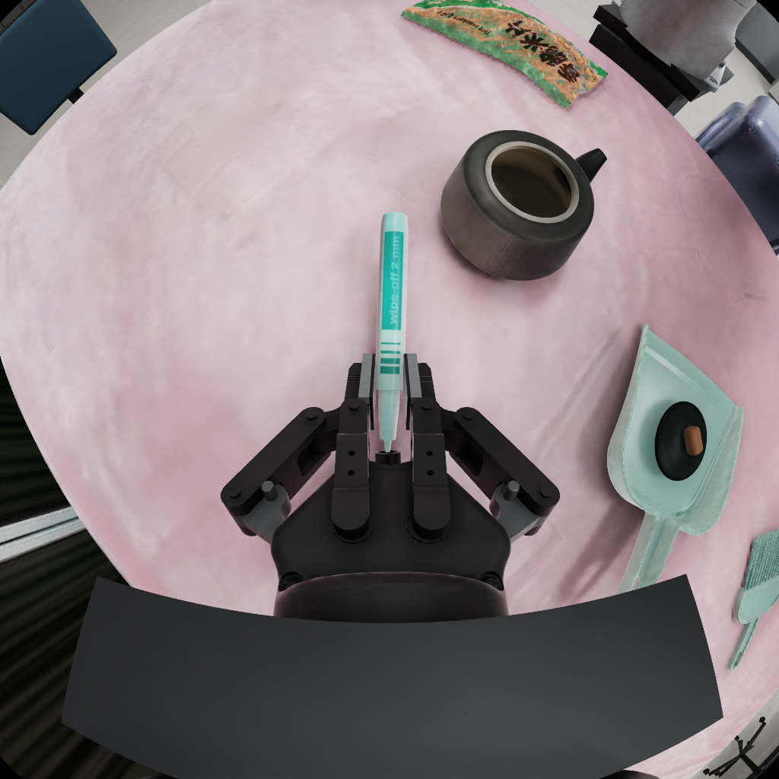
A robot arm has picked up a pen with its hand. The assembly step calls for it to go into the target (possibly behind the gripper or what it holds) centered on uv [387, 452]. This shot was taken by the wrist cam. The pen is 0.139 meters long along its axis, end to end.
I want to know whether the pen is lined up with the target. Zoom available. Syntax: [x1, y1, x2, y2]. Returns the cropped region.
[330, 380, 430, 480]
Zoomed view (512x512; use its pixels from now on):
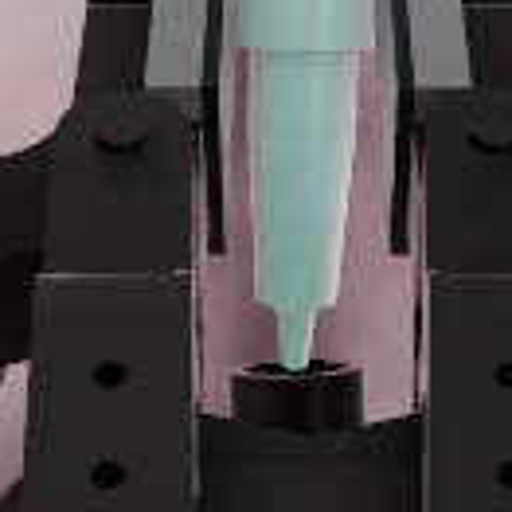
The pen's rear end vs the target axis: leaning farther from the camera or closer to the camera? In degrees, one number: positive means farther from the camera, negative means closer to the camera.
-8
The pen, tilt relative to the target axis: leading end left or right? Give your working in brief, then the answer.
Leading end at x=294, y=368
30 mm back along its center line: x=302, y=107
If it were straight, that would be at x=284, y=104
The difference has a component of 18.1 px right
At about 8.93 px/mm, that's 18.1 / 8.93 = 2.0 mm
Its rear end leans asin(2.0 / 30) = 4° that way, so its leading end points left
Final answer: left
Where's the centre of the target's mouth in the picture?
x=295, y=368
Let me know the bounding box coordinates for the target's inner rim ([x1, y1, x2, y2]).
[243, 361, 347, 375]
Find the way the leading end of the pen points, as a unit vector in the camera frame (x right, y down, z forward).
[-0.03, 0.99, 0.10]
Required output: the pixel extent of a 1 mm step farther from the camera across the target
1.1
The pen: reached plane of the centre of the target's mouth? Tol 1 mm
yes
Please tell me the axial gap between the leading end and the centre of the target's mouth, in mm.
0.9 mm
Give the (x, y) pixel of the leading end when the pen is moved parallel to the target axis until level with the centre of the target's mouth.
x=294, y=376
